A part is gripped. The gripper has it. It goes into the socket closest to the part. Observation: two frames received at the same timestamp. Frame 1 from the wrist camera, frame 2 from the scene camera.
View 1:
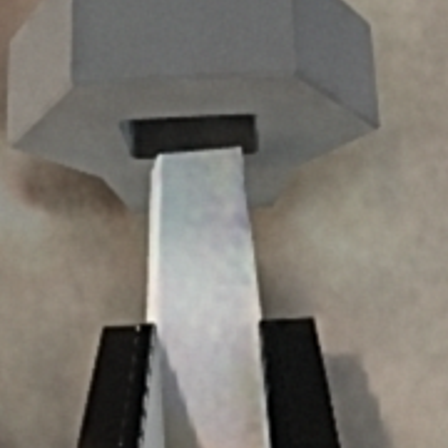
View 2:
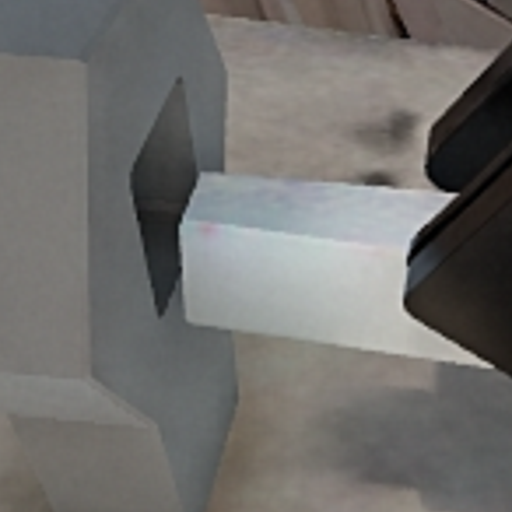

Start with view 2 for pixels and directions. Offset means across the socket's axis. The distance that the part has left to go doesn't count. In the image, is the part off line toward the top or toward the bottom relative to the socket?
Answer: Toward the bottom
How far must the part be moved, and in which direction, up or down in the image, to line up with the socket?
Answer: 4.5 mm up
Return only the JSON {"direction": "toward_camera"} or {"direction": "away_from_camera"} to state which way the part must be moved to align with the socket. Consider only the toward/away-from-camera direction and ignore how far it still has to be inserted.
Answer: {"direction": "toward_camera"}
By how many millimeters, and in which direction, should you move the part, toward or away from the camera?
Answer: 3.7 mm toward the camera
